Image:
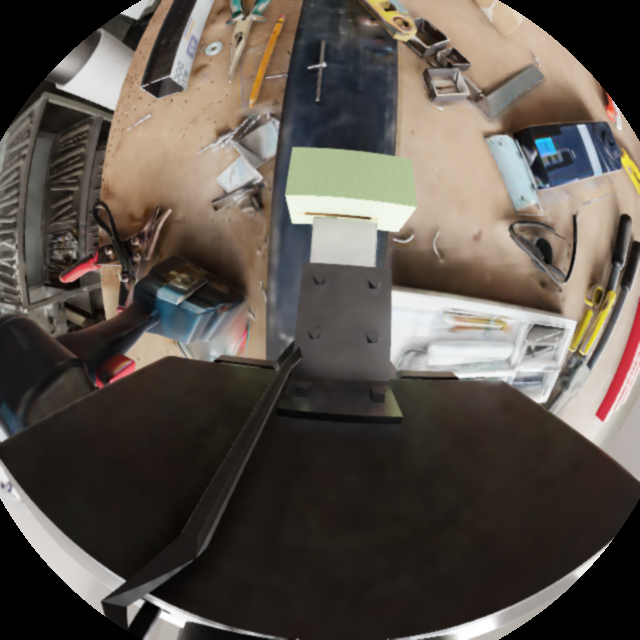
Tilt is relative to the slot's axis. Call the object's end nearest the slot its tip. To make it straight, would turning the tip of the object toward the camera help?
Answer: No
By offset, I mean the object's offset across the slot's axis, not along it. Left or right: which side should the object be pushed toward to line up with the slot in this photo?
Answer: left
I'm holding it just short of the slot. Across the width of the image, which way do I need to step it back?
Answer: To the left.
